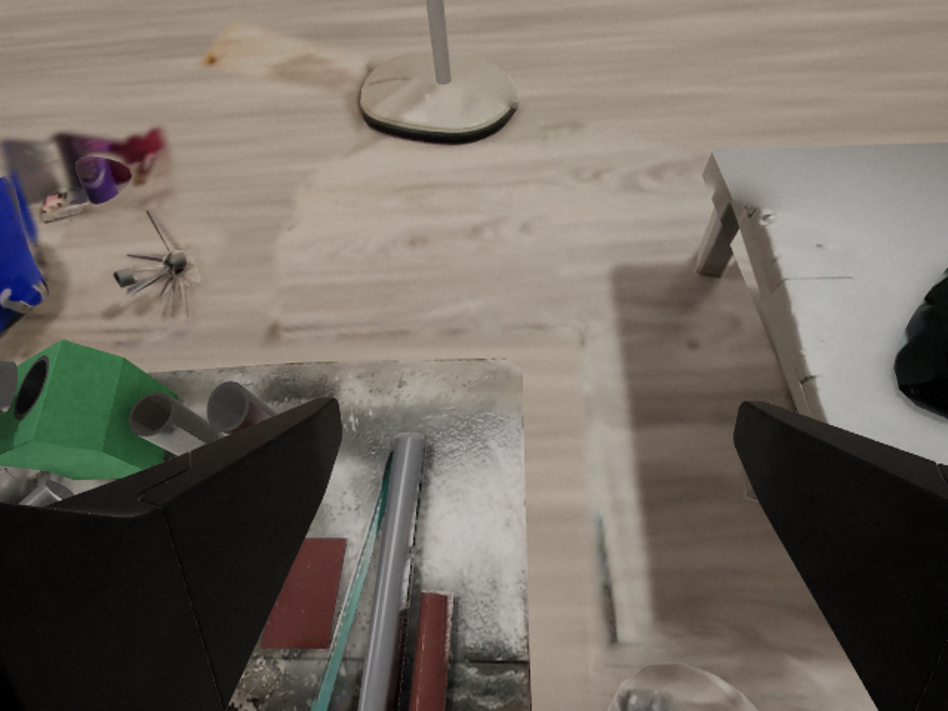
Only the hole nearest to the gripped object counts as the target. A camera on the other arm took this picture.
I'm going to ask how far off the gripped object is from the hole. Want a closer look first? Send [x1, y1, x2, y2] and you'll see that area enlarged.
[0, 310, 150, 460]
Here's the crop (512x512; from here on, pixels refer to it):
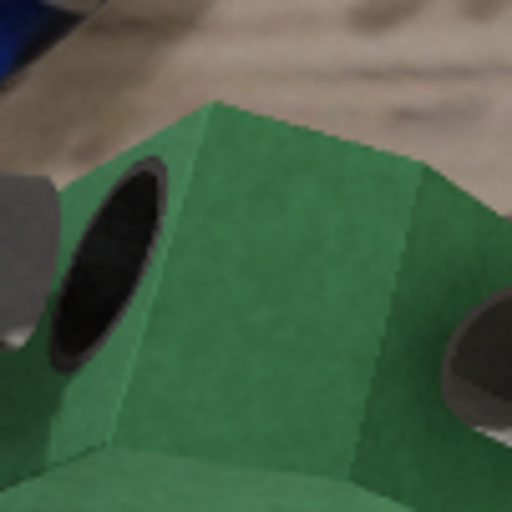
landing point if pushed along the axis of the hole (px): (101,277)
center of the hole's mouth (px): (107,262)
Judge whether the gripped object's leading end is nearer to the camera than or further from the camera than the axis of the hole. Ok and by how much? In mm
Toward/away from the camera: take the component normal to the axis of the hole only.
Can't tell exactly from this view: probably between 8.0 mm nearer and 5.0 mm further. I'd look again from closer, or from another side.
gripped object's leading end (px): (29,261)
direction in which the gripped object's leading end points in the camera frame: [0.55, 0.13, 0.82]
